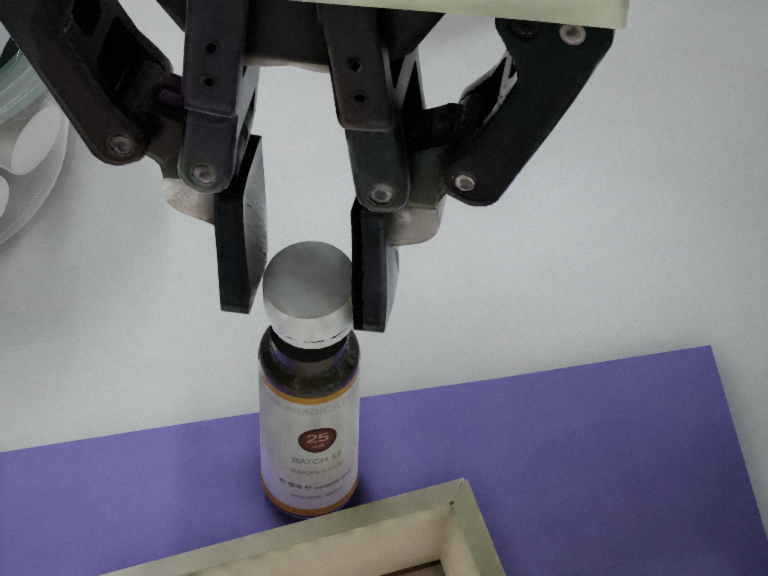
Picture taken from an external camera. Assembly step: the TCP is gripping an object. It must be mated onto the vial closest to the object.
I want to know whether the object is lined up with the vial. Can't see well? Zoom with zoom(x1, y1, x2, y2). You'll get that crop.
zoom(190, 210, 370, 390)
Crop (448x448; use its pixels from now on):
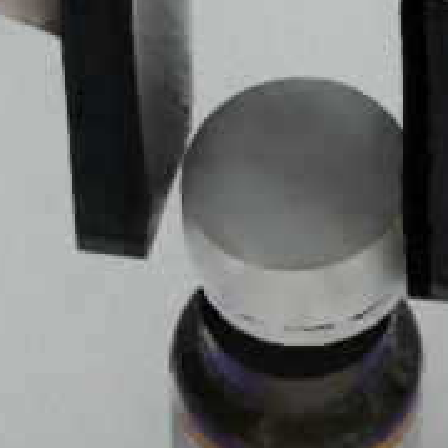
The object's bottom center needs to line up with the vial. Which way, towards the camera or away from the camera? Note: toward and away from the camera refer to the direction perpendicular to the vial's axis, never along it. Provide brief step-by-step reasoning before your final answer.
Bottom at (307,251), vial at (297,297)
Gap along the axis ≈ 10.9 mm
Pushed straight on, it lands at (307,316)
Its miss has a component of 19.1 px towards the camera
Scale that way ≈ 8.97 px/mm
Offset = 19.1 / 8.97 = 2.1 mm
Final answer: away
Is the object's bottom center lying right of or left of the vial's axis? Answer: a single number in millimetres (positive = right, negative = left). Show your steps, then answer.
Bottom at (307,251), vial at (297,297)
Gap along the axis ≈ 10.9 mm
Pushed straight on, it lands at (307,316)
Its miss has a component of 10.0 px right
Scale that way ≈ 10.73 px/mm
Offset = 10.0 / 10.73 = 0.9 mm
Final answer: 0.9
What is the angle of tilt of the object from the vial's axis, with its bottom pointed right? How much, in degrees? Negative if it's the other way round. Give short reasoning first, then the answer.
Bottom at (307,251)
10 mm back along its center line: (299,192)
If it were straight, that would be at (307,189)
The difference has a component of 7.6 px left
At about 11.03 px/mm, that's 7.6 / 11.03 = 0.7 mm
Its top leans asin(0.7 / 10) = 4° that way, so its bottom points right
Final answer: 4
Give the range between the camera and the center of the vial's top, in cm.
67.1 cm
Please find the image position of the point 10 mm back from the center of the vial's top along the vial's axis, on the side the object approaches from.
(297,237)
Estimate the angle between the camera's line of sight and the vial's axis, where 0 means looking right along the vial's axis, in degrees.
33°
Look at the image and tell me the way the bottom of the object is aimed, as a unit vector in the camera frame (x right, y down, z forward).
[0.05, 0.54, 0.84]
